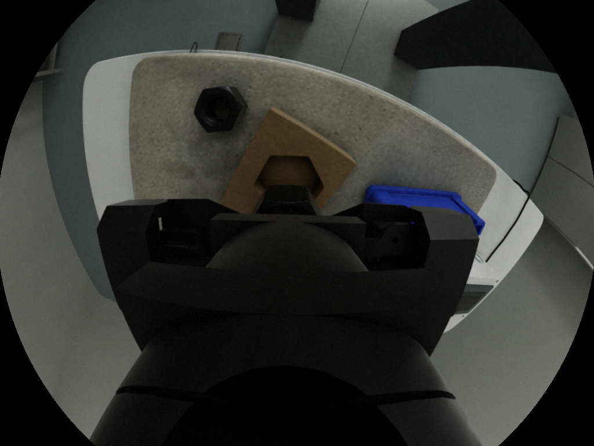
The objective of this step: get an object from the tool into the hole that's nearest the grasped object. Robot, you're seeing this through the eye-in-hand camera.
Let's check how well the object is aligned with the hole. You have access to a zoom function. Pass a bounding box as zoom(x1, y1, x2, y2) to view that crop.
zoom(220, 100, 380, 260)
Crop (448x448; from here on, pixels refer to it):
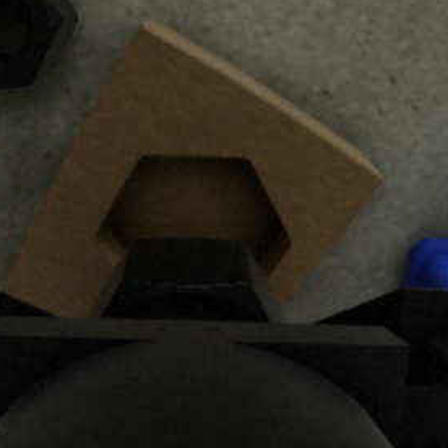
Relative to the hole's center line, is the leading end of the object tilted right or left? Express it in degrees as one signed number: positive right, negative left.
-1.4
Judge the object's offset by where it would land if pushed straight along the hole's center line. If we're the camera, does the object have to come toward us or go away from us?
toward us
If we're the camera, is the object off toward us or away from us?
away from us
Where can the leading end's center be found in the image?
(186, 316)
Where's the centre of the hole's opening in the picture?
(192, 240)
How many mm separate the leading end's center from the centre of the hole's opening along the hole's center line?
22 mm
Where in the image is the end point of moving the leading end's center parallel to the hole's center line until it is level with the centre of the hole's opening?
(190, 282)
